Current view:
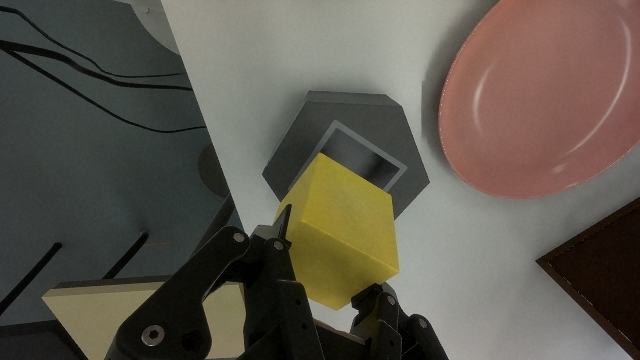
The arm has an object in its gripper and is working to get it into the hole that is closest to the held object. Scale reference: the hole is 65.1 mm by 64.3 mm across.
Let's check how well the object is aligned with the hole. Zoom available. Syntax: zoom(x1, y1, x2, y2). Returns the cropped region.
zoom(200, 90, 470, 360)
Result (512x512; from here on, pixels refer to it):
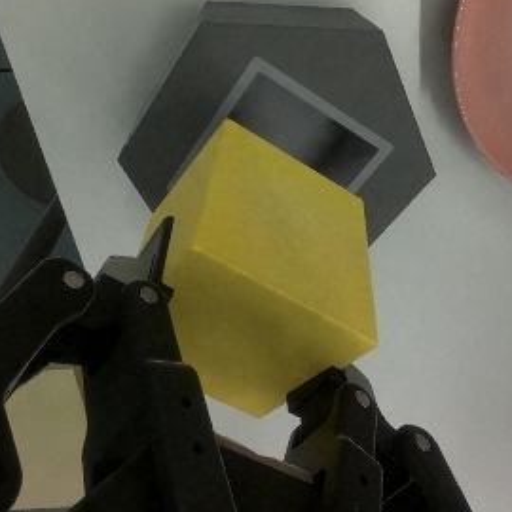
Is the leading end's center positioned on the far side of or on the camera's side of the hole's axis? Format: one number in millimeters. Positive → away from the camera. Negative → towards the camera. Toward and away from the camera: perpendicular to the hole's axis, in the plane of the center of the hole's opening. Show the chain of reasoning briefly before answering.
Leading end at x=252, y=207, hole at x=277, y=168
Gap along the axis ≈ 36.0 mm
Pushed straight in, it lands at x=248, y=167
Its miss has a component of 5.1 px towards the camera
Scale that way ≈ 1.99 px/mm
Offset = 5.1 / 1.99 = 2.6 mm
Answer: -2.6
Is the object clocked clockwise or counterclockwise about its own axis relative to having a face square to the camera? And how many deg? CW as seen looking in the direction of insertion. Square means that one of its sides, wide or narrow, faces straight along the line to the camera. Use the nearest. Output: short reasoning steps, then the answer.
Across its leading end, its midline runs from x=185, y=170 to x=314, y=243
Square to the camera, that would run from x=176, y=196 to x=329, y=219
So it's rolled about 27° clockwise
Answer: clockwise, 27°
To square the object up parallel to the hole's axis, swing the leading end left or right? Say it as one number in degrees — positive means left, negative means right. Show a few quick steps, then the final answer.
Leading end at x=252, y=207
50 mm back along its center line: x=236, y=315
If it were straight, that would be at x=259, y=293
The difference has a component of 26.7 px left
At about 3.28 px/mm, that's 26.7 / 3.28 = 8.1 mm
Its rear end leans asin(8.1 / 50) = 9° that way, so its leading end points right
Answer: +9
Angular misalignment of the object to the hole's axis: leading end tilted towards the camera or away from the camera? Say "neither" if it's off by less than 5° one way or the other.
towards
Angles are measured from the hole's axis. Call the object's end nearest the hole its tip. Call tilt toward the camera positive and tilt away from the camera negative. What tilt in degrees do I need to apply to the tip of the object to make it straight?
-10°
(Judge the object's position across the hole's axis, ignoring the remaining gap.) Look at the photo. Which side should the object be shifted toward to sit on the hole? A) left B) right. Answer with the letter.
B
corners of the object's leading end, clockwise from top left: x=226, y=115, x=364, y=199, x=271, y=280, x=150, y=215
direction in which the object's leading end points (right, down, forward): [0.14, -0.61, 0.78]
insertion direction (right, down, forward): [0.00, -0.44, 0.90]
